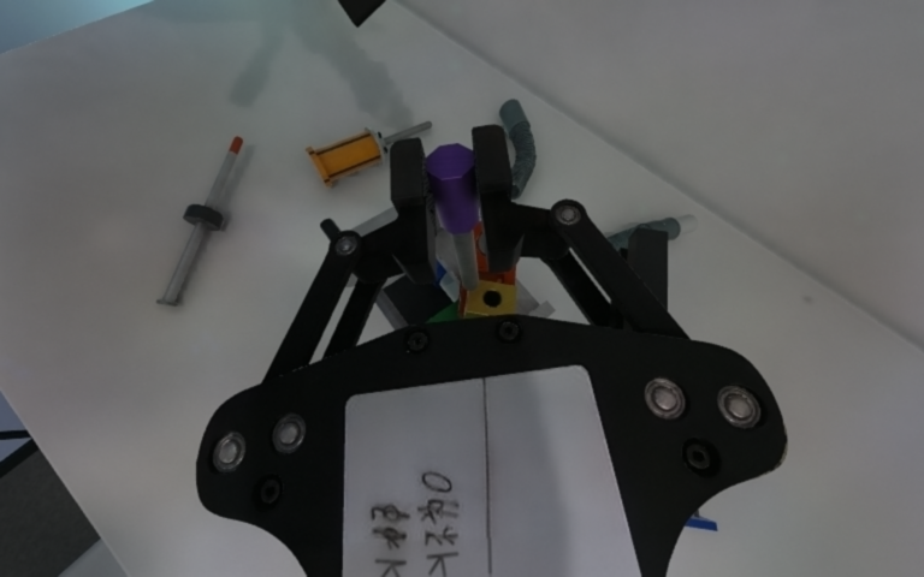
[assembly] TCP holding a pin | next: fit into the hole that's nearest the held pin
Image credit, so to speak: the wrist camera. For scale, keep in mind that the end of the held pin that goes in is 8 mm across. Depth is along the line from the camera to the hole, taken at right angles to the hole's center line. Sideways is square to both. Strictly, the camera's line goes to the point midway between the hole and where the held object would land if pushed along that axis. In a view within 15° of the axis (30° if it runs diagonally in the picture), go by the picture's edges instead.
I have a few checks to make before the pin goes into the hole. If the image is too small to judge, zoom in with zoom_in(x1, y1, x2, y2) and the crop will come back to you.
zoom_in(400, 210, 530, 340)
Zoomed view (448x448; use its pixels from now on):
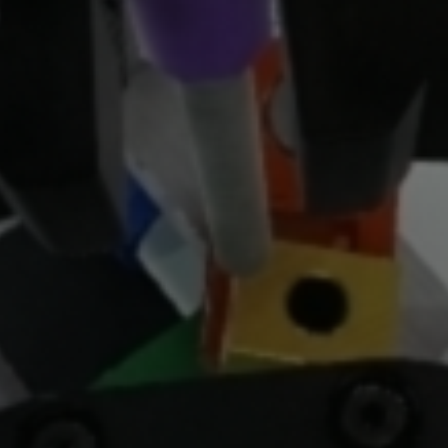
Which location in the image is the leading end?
(246, 263)
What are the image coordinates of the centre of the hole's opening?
(317, 304)
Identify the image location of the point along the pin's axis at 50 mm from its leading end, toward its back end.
(208, 42)
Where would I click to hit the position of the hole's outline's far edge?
(328, 278)
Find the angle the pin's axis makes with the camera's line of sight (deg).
26°
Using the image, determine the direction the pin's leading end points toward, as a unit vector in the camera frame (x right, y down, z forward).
[0.10, 0.43, 0.89]
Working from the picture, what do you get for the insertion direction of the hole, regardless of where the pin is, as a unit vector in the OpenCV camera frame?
[-0.10, 0.37, 0.93]
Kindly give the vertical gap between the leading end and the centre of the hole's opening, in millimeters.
3.5 mm
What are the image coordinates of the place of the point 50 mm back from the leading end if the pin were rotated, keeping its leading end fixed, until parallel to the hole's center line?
(310, 73)
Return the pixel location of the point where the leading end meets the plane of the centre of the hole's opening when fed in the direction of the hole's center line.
(243, 273)
